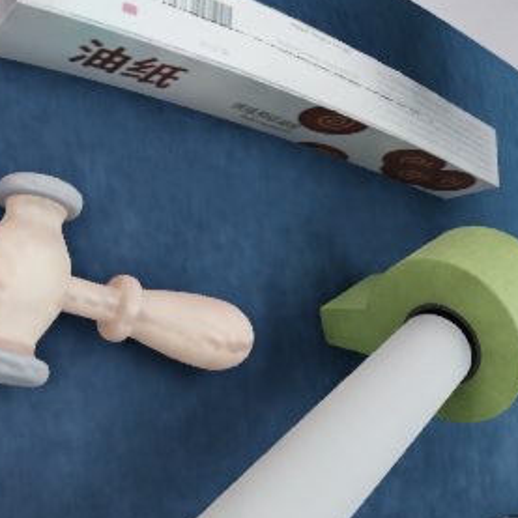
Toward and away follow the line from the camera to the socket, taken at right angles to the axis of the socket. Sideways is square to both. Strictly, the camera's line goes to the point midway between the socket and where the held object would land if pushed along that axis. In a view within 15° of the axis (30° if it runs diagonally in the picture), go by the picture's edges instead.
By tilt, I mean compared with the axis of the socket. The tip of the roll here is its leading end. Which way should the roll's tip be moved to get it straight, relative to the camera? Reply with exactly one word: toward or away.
toward
